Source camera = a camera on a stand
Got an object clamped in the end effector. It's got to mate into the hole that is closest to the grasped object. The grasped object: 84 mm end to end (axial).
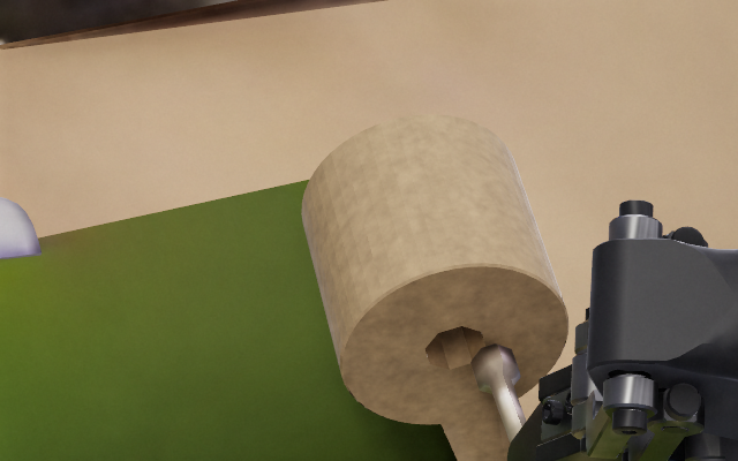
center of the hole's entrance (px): (455, 348)
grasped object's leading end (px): (491, 357)
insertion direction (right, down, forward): [-0.19, -0.70, 0.69]
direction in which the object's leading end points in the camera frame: [-0.21, -0.64, 0.74]

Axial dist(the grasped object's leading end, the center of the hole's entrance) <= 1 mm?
yes
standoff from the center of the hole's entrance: 0.8 mm
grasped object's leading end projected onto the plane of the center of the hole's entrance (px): (490, 355)
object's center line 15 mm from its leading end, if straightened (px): (505, 404)

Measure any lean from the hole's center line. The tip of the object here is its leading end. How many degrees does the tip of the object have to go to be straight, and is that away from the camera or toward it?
4°, toward the camera

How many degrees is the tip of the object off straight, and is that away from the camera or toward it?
4°, away from the camera

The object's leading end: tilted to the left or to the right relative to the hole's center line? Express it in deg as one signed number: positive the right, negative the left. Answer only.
-2

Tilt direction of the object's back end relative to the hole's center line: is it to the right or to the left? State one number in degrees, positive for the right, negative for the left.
2

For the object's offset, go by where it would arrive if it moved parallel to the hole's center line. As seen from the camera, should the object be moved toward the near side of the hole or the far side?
near

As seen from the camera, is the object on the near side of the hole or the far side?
far
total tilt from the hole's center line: 4°
